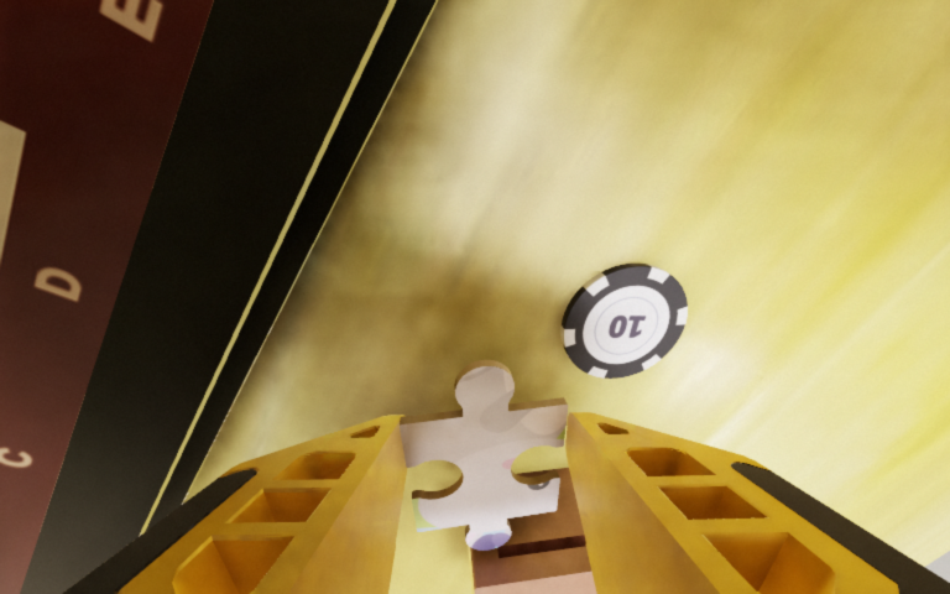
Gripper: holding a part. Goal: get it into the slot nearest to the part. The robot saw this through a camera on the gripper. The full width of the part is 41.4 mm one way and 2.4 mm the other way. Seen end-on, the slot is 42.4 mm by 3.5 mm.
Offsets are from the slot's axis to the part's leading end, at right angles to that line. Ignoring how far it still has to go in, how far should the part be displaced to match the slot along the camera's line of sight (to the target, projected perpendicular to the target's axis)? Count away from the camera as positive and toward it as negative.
+6.2 mm
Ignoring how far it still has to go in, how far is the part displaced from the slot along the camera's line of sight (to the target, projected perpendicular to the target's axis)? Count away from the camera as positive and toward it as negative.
-6.2 mm
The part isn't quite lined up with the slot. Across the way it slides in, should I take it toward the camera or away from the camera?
away
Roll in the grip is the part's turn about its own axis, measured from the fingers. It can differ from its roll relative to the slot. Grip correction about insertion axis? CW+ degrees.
+7.3°
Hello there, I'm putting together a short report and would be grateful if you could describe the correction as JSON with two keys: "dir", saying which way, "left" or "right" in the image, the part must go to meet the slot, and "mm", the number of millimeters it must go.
{"dir": "right", "mm": 23.3}
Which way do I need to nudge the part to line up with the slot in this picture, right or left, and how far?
Right, 23.3 mm
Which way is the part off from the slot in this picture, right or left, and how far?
Left, 23.3 mm
